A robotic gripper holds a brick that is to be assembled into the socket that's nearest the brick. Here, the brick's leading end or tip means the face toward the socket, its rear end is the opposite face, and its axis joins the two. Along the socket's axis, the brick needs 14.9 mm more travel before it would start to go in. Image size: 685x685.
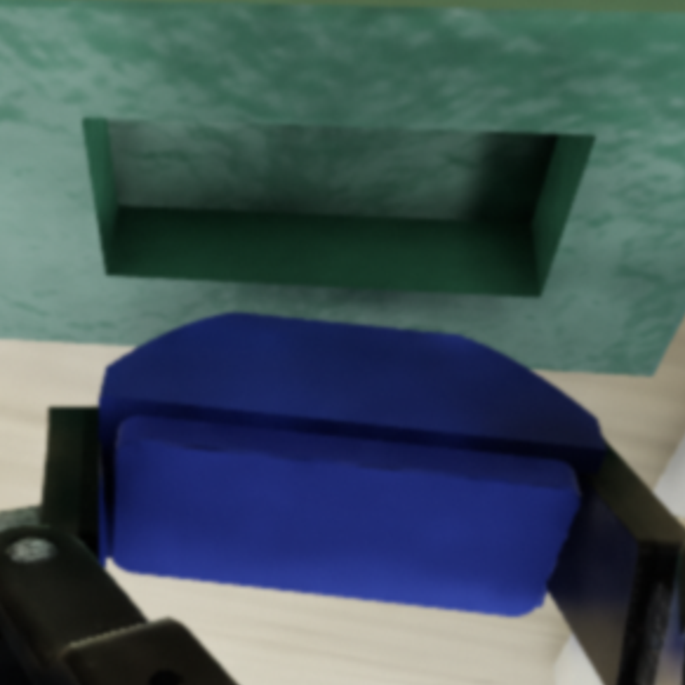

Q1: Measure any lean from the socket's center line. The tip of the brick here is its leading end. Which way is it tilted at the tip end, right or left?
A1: left
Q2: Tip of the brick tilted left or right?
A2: Left
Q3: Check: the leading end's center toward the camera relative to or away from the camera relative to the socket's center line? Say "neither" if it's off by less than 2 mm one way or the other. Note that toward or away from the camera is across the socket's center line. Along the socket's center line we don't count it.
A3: away
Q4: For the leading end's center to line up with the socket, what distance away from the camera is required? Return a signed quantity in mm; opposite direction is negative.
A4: -26
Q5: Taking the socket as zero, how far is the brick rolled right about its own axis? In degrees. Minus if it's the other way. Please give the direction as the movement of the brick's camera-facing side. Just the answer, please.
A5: 5
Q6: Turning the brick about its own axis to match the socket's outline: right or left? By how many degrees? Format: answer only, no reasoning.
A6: 5 deg left
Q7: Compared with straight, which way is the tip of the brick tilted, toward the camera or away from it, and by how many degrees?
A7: Away from the camera, 14°
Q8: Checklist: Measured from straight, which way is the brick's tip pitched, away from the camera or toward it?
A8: The tip is pitched 14° away from the camera.
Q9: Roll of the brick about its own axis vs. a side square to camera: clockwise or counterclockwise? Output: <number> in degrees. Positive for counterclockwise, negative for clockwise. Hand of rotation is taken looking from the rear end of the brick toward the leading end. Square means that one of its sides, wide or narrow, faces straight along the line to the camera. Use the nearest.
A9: -9
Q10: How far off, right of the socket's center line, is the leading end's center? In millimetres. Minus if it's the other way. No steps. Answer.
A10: 1
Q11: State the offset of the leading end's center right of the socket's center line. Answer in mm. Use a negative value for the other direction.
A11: 1
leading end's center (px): [329, 406]
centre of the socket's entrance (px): [324, 213]
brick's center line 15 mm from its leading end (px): [331, 481]
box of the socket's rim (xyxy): [81, 117, 596, 297]
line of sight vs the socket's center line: 48 deg
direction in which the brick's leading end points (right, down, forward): [0.10, -0.62, 0.78]
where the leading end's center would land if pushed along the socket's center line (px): [331, 325]
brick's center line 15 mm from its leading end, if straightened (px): [327, 497]
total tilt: 15 deg
